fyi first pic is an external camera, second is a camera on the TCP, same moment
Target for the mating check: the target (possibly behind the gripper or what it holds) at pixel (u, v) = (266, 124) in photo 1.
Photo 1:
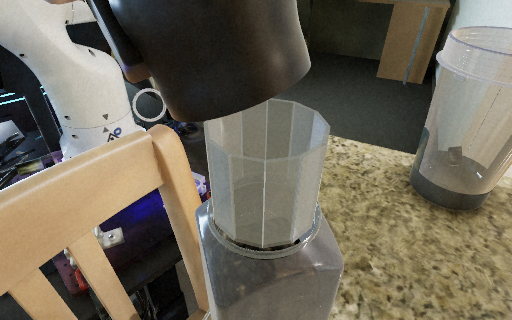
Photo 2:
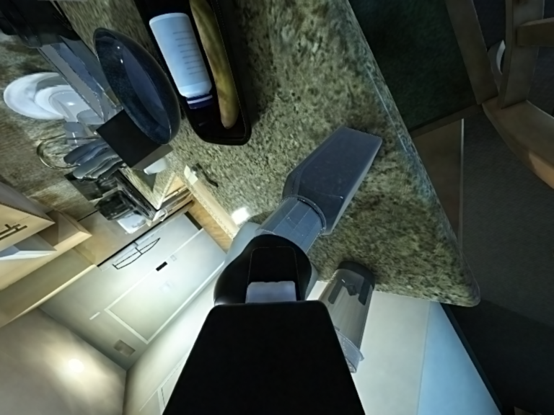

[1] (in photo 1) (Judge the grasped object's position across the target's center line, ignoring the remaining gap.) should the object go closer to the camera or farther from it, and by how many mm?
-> closer to the camera, 6.4 mm
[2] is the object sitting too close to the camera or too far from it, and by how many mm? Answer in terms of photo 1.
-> too far from the camera, 6.4 mm
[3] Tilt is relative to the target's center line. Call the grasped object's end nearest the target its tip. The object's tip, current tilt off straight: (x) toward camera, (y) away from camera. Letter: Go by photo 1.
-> x
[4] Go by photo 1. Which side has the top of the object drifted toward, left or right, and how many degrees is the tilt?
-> Left, 19°
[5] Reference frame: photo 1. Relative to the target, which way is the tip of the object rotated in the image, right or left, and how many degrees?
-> Right, 19 degrees
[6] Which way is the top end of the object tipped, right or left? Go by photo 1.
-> It's tipped left.
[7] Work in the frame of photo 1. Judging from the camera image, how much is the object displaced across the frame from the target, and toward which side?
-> 8.9 mm toward the left
